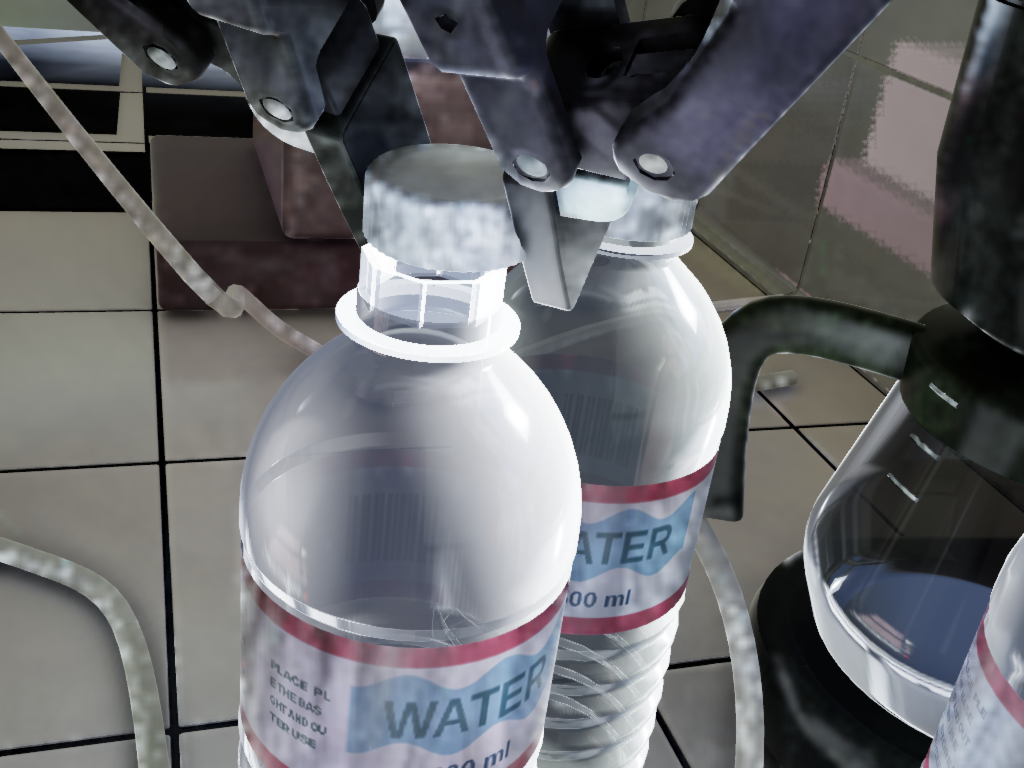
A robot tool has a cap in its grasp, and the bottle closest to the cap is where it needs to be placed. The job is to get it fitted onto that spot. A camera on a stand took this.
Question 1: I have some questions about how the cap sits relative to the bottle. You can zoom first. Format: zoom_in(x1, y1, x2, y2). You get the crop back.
zoom_in(290, 50, 560, 320)
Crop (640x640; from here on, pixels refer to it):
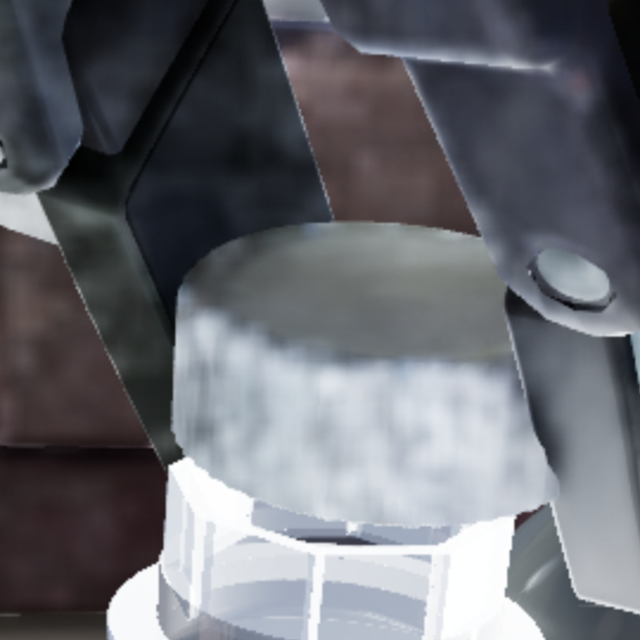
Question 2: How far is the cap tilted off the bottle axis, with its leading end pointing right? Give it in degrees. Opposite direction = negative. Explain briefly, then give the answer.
Leading end at x=382, y=438
10 mm back along its center line: x=392, y=305
If it were straight, that would be at x=396, y=303
The difference has a component of 3.4 px left
At about 14.43 px/mm, that's 3.4 / 14.43 = 0.2 mm
Its upper end leans asin(0.2 / 10) = 1° that way, so its leading end points right
So: +1
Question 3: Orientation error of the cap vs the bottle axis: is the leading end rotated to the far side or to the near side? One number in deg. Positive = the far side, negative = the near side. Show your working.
If it were straight, the cap would be seen about 70° from end-on
It's seen about 67° from end-on
Its upper end leans 70 - 67 = 3° to the near side, so its leading end points to the far side
So: +3
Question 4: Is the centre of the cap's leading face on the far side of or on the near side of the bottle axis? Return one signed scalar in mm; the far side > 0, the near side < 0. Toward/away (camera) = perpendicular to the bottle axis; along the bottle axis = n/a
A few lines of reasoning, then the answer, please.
Leading end at x=382, y=438, bottle at x=341, y=489
Gap along the axis ≈ 3.1 mm
Pushed straight on, it lands at x=378, y=479
Its miss has a component of 14.0 px to the far side
Scale that way ≈ 5.09 px/mm
Offset = 14.0 / 5.09 = 2.8 mm
So: +2.8
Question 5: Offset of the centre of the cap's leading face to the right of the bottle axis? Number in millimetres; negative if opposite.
+2.6
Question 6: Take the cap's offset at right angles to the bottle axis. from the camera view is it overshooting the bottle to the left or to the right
to the right
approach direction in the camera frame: [-0.12, 0.88, 0.46]
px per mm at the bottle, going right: 14.2
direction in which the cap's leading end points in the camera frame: [-0.10, 0.85, 0.51]
